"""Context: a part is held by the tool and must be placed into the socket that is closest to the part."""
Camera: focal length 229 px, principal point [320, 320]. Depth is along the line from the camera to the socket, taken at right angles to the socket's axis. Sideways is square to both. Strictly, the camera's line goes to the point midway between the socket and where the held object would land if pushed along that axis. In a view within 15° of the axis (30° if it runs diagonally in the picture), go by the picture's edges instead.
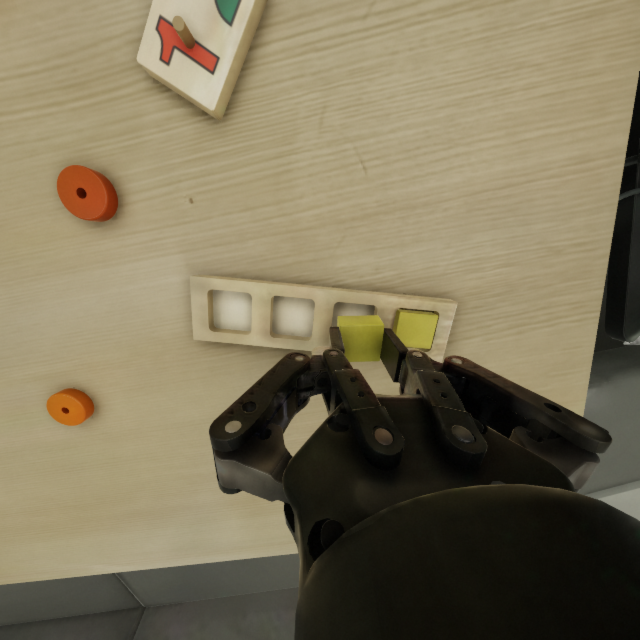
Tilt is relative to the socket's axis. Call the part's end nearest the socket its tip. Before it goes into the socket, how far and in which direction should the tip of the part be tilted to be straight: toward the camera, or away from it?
9° away from the camera
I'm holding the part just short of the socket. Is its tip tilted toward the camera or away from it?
Toward the camera.
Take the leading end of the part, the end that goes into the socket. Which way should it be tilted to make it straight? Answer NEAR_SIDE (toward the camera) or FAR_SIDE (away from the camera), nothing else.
FAR_SIDE
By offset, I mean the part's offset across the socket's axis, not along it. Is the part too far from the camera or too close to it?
Too far from the camera, by 2.7 mm.
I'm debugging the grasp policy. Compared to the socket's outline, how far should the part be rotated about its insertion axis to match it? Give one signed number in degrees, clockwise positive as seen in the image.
6°
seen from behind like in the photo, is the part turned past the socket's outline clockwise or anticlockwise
anticlockwise
